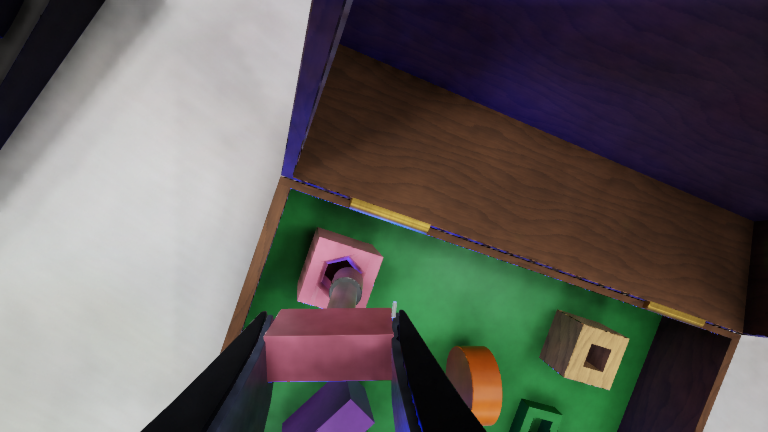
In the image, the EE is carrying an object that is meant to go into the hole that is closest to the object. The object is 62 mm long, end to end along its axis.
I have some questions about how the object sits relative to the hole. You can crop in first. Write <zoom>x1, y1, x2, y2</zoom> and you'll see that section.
<zoom>290, 230, 390, 330</zoom>
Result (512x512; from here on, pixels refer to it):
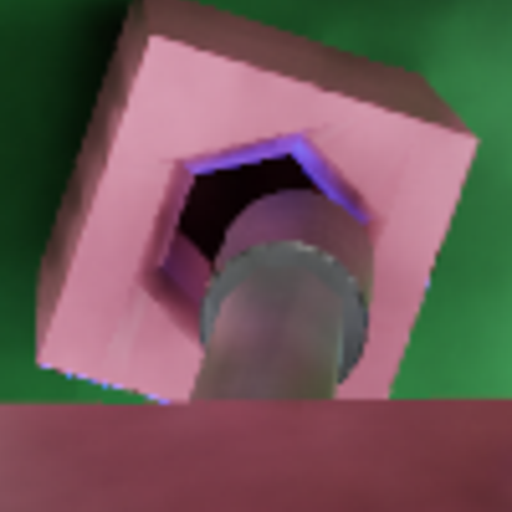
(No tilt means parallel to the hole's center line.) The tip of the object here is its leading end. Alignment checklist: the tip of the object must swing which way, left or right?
left
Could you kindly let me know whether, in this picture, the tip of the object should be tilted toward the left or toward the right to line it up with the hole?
The tip should be tilted toward the left.
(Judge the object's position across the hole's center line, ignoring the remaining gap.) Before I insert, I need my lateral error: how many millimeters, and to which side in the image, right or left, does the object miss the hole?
2.2 mm, right
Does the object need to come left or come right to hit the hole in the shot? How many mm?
Left, 2.2 mm
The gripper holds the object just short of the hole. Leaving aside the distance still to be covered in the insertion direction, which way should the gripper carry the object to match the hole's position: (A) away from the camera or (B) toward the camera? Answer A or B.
B
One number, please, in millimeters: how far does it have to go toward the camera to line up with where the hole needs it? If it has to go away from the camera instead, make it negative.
+1.2 mm
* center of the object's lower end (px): (297, 265)
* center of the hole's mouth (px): (261, 251)
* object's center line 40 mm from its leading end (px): (246, 473)
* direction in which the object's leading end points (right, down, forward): [-0.01, -0.13, 0.99]
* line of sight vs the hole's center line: 16°
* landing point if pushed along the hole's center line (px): (293, 255)
